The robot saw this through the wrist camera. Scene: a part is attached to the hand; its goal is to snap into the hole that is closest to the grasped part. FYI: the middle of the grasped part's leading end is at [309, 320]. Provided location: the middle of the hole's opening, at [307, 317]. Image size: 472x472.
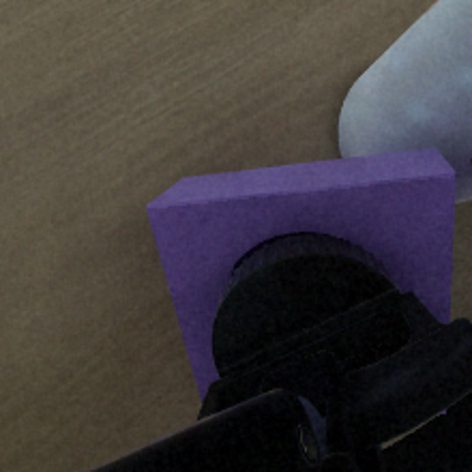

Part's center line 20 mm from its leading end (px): [312, 349]
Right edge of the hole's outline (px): [398, 332]
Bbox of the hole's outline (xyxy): [220, 231, 400, 387]
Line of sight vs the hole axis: 32°
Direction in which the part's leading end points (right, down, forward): [0.05, -0.43, 0.90]
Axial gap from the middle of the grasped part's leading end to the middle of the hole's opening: 5.8 mm
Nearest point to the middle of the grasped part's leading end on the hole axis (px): [305, 325]
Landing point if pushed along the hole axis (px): [311, 313]

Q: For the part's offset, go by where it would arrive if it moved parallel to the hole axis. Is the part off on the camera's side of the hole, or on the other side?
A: the camera's side

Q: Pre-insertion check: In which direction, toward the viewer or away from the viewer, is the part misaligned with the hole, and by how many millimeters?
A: Toward the viewer, 2.2 mm

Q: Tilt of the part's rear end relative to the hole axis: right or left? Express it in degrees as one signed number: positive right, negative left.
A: 6

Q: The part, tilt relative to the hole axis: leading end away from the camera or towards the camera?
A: Away

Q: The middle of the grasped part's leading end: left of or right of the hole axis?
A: Right
